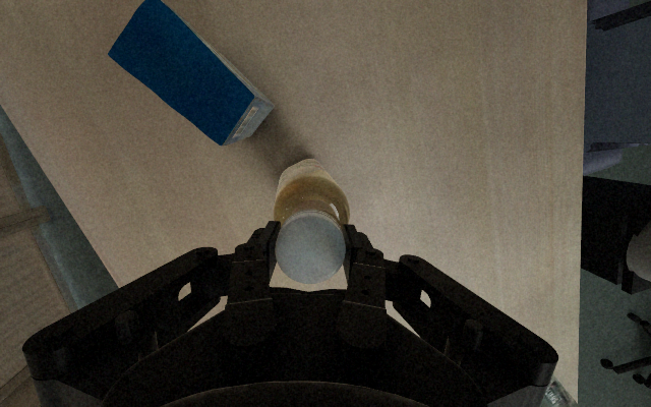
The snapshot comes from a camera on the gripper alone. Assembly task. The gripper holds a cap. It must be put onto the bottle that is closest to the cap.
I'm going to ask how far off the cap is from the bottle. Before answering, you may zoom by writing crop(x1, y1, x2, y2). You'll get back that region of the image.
crop(230, 170, 340, 280)
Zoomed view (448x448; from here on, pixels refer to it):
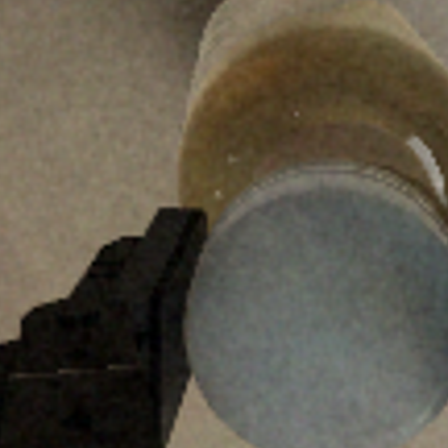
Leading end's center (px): (330,289)
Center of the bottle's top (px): (352,266)
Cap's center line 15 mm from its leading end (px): (329,321)
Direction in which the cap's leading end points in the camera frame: [-0.05, -0.16, 0.99]
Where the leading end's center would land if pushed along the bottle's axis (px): (328,276)

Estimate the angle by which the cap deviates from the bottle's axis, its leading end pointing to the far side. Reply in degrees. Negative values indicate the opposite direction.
+7

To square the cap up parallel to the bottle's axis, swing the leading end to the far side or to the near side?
Near side

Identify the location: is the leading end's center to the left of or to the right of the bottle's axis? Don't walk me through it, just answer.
Left

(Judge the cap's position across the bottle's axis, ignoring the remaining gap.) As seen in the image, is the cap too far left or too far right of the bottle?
Too far left

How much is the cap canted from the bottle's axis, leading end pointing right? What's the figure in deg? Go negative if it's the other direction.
+3
